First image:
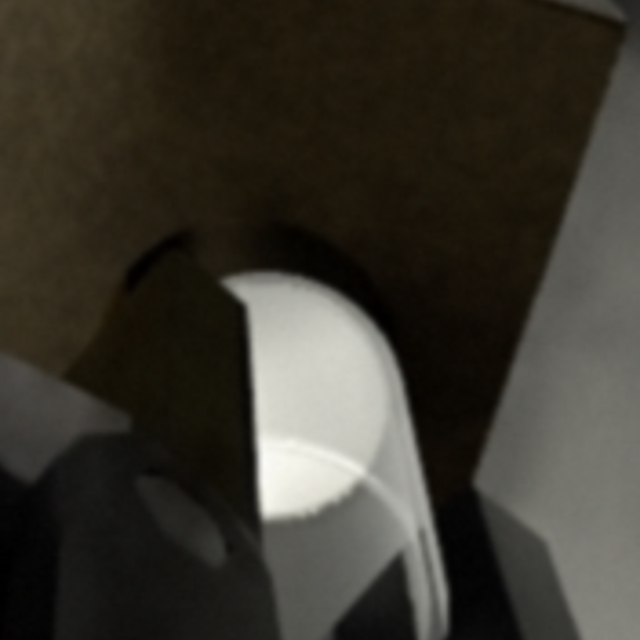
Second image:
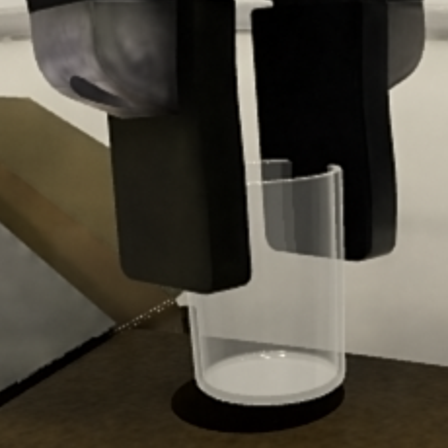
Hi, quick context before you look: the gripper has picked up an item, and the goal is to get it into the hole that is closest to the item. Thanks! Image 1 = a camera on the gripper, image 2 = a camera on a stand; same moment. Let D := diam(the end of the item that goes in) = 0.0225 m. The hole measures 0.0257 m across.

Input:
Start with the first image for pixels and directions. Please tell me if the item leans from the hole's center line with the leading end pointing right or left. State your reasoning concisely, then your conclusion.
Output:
Leading end at (267, 399)
20 mm back along its center line: (266, 522)
If it were straight, that would be at (251, 519)
The difference has a component of 15.4 px right
At about 14.42 px/mm, that's 15.4 / 14.42 = 1.1 mm
Its tail end leans asin(1.1 / 20) = 3° that way, so its leading end points left
Answer: left
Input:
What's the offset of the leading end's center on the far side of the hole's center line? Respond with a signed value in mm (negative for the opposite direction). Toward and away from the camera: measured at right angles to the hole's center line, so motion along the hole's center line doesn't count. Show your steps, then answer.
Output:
The first image: leading end at (267, 399), hole at (248, 368)
The second image: leading end at (270, 380), hole at (257, 395)
Let g be the gap along the axis, d the offset away from the first image's camera, and s the offset to the right in the first image
s ≈ 2.0 mm
In the first image it looks 2.0 mm out along the axis: 0.39 g + 0.92 d - 0.02 s = 2.0
In the second image it looks 2.0 mm out along the axis: 0.92 g - 0.14 d + 0.37 s = 2.0
Solving: g = 1.6 mm, d = 1.5 mm
Answer: +1.5
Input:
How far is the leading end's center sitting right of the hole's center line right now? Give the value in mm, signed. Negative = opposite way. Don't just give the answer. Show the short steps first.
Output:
Leading end at (267, 399), hole at (248, 368)
Gap along the axis ≈ 1.7 mm
Pushed straight in, it lands at (268, 390)
Its miss has a component of 23.8 px right
Scale that way ≈ 12.13 px/mm
Offset = 23.8 / 12.13 = 2.0 mm
Answer: +2.0
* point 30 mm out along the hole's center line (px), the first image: (216, 554)
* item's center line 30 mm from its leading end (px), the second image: (259, 178)
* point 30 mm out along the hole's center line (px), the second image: (241, 195)
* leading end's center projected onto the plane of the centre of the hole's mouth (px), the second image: (271, 390)
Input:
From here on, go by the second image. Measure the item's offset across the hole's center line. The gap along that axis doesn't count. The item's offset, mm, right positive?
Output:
2.1 mm
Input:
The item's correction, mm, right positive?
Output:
-2.1 mm
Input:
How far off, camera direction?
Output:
1.3 mm too far from the camera.
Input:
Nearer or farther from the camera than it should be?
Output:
farther
